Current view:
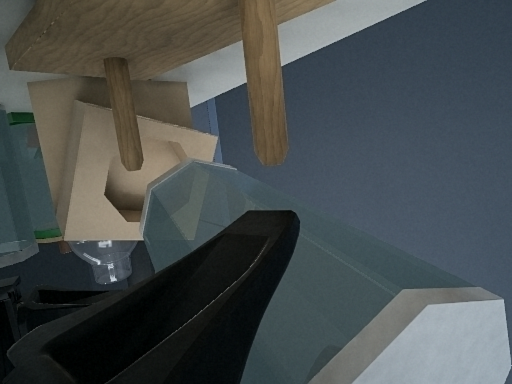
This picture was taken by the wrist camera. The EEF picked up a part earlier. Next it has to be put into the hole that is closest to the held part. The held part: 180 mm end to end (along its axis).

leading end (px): [198, 213]
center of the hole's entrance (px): [153, 181]
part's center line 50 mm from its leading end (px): [222, 239]
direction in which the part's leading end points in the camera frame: [-0.45, -0.25, 0.86]
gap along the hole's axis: 80.6 mm
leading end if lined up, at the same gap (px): [192, 209]
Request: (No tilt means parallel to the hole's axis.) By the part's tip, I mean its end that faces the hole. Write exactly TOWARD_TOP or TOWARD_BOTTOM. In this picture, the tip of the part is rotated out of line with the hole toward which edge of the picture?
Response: TOWARD_BOTTOM
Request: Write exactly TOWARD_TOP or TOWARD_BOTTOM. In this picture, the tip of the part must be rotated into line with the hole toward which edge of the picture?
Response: TOWARD_TOP
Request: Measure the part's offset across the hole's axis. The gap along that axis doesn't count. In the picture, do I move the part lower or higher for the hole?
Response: Move it higher in the picture.
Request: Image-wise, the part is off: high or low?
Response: Low
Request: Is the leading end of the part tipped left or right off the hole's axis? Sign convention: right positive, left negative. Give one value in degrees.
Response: 10
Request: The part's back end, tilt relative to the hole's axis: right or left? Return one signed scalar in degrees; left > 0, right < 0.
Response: 10
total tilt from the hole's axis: 10 deg
